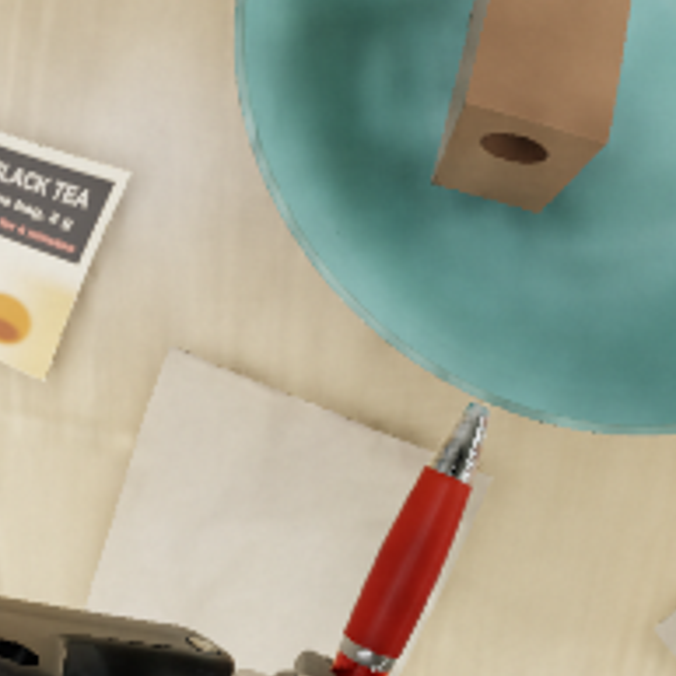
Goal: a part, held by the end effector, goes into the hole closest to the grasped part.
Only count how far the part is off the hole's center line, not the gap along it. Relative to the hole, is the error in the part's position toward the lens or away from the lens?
Toward the lens
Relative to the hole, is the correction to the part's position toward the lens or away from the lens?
Away from the lens
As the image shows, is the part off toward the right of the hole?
Yes
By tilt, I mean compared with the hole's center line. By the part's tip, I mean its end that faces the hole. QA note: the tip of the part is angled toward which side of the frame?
Right
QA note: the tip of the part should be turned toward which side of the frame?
Left
